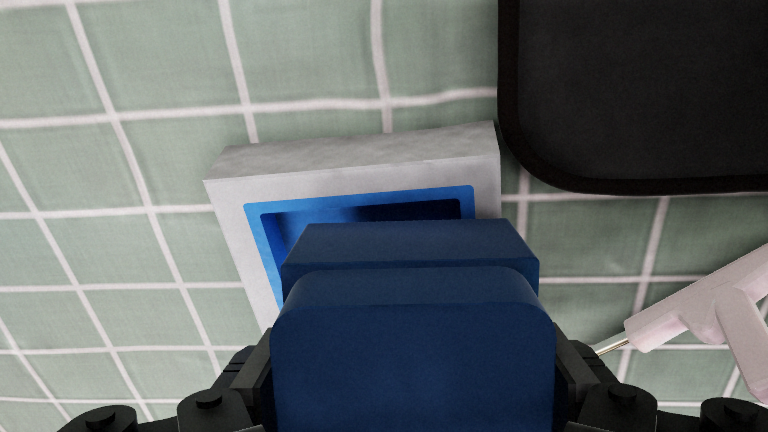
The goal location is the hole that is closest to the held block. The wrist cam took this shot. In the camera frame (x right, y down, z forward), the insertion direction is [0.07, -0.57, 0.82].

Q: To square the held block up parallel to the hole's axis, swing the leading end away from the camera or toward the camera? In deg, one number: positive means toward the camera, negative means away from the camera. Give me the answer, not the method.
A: 21
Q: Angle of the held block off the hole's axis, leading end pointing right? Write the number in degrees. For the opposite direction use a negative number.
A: -1
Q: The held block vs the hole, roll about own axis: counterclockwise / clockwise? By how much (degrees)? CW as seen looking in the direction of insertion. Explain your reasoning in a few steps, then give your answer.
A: Across its leading end, its midline runs from (312, 316) to (507, 312)
Matched to the hole, that would run from (313, 324) to (507, 304)
So it's rolled about 5° clockwise
So: Clockwise, 5°
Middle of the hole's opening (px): (372, 282)
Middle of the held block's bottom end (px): (409, 314)
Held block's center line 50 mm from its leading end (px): (412, 405)
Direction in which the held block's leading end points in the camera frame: [0.03, -0.25, 0.97]
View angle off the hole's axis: 43°
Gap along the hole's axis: 14.2 mm
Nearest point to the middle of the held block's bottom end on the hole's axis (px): (368, 311)
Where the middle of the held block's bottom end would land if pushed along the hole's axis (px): (410, 284)
